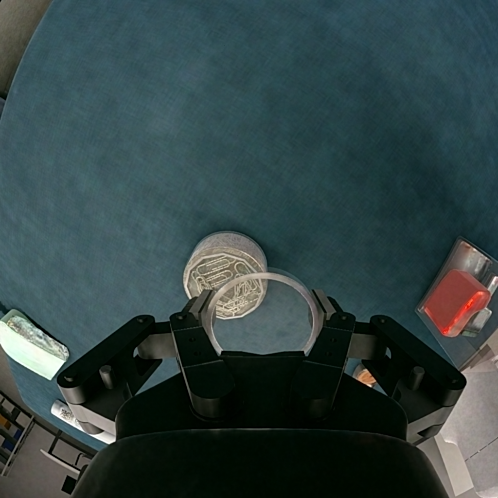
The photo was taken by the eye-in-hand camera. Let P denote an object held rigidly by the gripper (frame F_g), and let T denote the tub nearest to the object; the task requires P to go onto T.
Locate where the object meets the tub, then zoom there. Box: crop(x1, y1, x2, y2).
crop(150, 170, 400, 420)
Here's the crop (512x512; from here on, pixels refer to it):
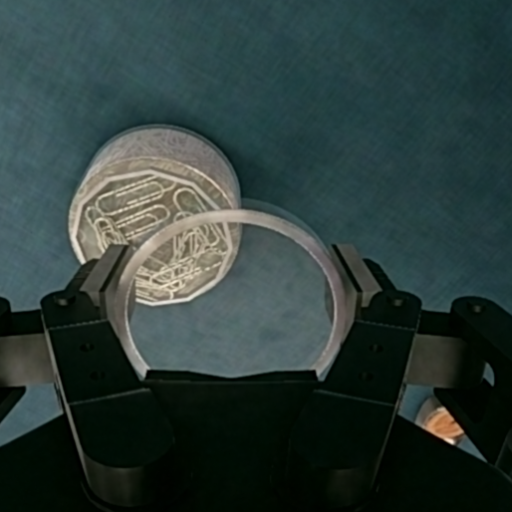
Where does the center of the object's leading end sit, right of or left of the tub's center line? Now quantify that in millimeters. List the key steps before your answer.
Leading end at (230, 301), tub at (150, 243)
Gap along the axis ≈ 29.6 mm
Pushed straight on, it lands at (230, 243)
Its miss has a component of 79.0 px right
Scale that way ≈ 3.02 px/mm
Offset = 79.0 / 3.02 = 26.2 mm
So: right, 26.2 mm
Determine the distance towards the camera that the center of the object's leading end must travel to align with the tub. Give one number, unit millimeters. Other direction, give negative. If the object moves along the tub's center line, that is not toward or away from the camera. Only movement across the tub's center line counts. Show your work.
Leading end at (230, 301), tub at (150, 243)
Gap along the axis ≈ 29.6 mm
Pushed straight on, it lands at (230, 243)
Its miss has a component of 8.8 px closer to the camera
Scale that way ≈ 2.49 px/mm
Offset = 8.8 / 2.49 = 3.5 mm
So: -3.5
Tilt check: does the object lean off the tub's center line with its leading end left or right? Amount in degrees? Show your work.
Leading end at (230, 301)
10 mm back along its center line: (230, 318)
If it were straight, that would be at (230, 325)
The difference has a component of 1.4 px left
At about 3.77 px/mm, that's 1.4 / 3.77 = 0.4 mm
Its tail end leans asin(0.4 / 10) = 2° that way, so its leading end points right
So: right, 2 deg
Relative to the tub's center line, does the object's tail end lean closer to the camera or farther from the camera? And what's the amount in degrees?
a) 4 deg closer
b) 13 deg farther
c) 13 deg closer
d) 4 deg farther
c
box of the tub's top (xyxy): [72, 170, 232, 305]
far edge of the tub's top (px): (147, 304)
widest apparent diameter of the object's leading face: 214 px
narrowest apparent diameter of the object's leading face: 189 px
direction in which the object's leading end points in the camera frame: [0.05, -0.19, 0.98]
